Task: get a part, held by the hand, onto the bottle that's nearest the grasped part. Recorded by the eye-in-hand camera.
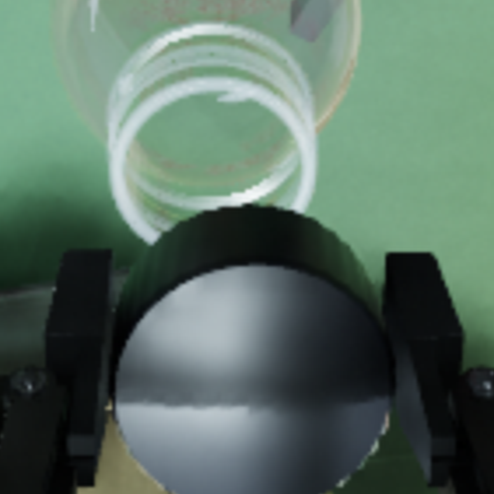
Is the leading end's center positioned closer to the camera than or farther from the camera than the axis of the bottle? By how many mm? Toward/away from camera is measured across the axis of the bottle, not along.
17.1 mm farther

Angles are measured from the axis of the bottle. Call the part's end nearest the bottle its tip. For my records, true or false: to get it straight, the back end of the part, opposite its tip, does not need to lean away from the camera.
False

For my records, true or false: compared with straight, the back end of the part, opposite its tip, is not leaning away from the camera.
True

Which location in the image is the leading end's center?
(247,326)

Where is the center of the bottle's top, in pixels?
(213,175)

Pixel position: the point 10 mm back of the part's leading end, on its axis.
(250,362)

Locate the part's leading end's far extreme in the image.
(255,444)

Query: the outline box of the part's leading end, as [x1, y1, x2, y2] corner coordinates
[115, 203, 377, 444]

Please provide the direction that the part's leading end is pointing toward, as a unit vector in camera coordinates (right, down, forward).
[-0.05, -0.21, 0.98]

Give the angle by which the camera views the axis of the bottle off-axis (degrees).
29

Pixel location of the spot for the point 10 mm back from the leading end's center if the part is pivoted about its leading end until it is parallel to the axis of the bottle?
(250,368)

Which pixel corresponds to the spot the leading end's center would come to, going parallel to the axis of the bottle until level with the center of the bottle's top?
(242,265)

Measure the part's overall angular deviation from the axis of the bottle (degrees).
6
